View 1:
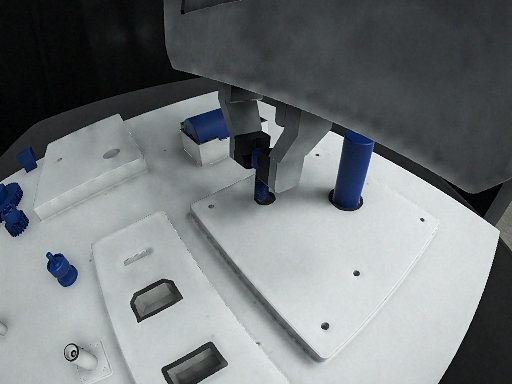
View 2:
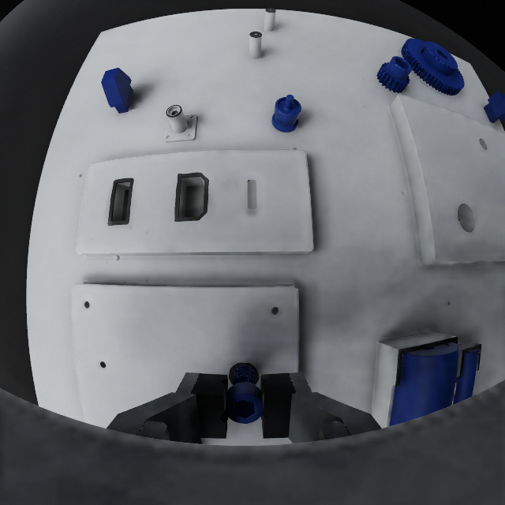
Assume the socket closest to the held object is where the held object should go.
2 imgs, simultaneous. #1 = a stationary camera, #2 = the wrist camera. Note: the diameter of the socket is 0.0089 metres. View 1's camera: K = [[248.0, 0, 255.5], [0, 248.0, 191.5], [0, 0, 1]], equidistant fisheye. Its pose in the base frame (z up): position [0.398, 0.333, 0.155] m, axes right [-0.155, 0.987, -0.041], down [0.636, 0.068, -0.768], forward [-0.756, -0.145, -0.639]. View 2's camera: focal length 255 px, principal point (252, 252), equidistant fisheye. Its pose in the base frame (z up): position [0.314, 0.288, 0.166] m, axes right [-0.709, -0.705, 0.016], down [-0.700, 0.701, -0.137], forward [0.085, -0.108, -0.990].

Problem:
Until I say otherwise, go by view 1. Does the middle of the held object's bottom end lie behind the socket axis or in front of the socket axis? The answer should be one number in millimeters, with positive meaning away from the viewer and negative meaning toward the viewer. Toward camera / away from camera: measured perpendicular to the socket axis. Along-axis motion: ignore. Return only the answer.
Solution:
-1.1
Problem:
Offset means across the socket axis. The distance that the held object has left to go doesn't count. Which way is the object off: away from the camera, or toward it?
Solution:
toward
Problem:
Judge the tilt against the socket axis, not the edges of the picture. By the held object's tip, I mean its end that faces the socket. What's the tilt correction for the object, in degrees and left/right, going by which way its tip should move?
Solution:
5.3° right
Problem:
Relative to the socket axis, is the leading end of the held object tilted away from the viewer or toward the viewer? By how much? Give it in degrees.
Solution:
4.4° toward
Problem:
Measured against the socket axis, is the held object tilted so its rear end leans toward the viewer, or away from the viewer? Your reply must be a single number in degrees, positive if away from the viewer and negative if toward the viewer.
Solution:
4.4
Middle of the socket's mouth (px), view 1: (264, 197)
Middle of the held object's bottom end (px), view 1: (261, 196)
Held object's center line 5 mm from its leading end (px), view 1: (261, 189)
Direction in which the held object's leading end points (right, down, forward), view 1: [-0.05, 0.81, 0.58]
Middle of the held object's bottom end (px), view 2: (244, 372)
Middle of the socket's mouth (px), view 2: (243, 376)
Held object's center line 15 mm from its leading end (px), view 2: (244, 389)
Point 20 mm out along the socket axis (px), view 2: (242, 394)
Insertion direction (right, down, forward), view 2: [-0.02, 0.14, 0.99]
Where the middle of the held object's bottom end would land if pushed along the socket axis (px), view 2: (244, 371)
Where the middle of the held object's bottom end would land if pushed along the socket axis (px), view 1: (261, 199)
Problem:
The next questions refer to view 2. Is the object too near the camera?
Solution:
Yes
